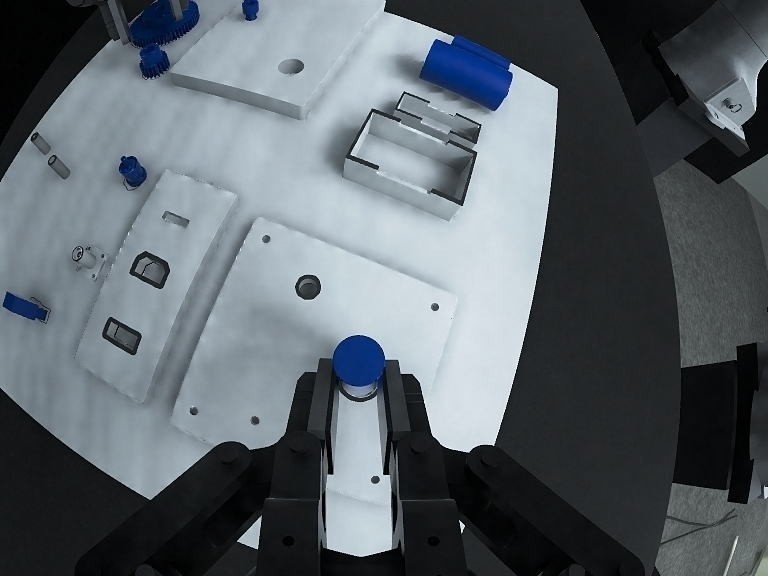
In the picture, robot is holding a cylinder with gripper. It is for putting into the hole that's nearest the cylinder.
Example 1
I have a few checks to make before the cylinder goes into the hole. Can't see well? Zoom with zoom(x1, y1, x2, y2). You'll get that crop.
zoom(310, 320, 410, 420)
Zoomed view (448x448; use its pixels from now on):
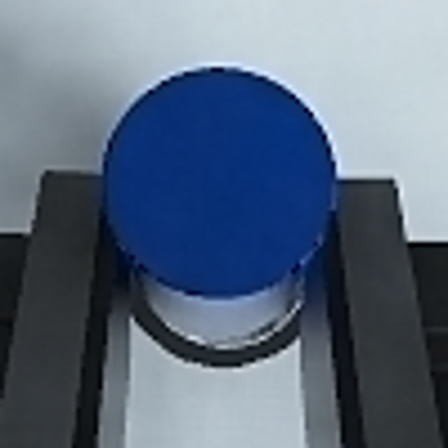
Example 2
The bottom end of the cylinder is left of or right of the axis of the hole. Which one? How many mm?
Left, 1.8 mm
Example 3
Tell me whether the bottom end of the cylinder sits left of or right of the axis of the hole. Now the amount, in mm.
Left, 1.8 mm
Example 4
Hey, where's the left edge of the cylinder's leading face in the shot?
(134, 258)
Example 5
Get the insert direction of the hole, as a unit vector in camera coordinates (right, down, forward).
[-0.18, 0.25, 0.95]
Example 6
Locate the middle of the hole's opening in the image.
(225, 264)
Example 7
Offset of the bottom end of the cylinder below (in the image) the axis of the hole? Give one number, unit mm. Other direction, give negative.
-0.5
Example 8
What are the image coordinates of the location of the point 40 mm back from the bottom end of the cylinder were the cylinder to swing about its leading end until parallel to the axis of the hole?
(279, 256)
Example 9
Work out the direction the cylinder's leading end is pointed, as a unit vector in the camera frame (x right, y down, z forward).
[-0.07, 0.35, 0.93]
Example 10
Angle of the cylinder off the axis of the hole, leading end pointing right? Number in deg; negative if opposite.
+6
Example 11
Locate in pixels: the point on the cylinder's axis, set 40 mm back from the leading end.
(218, 200)
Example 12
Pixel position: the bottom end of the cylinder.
(217, 258)
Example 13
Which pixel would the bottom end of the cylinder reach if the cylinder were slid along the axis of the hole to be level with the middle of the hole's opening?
(207, 259)
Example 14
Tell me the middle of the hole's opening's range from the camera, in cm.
16.6 cm
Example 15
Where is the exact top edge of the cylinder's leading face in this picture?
(217, 178)
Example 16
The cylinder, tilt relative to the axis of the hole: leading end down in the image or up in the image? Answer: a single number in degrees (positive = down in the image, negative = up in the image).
+6
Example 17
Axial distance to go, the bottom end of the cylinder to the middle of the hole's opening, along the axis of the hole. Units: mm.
Unclear when looking along the axis: roughly 1 to 19 mm. A side view would help.
